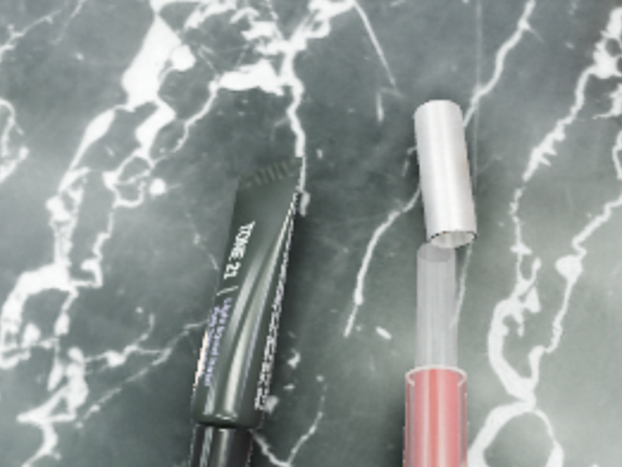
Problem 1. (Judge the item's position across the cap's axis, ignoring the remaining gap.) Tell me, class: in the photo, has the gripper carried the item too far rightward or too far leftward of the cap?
It has carried it too far leftward.
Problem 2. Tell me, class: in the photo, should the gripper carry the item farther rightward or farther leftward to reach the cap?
It should carry it farther rightward.
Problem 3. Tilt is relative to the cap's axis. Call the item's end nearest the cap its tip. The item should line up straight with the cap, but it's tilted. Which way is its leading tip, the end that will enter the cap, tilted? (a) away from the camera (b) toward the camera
a
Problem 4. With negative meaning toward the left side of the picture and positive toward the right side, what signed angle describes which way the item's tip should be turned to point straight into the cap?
-5.4°
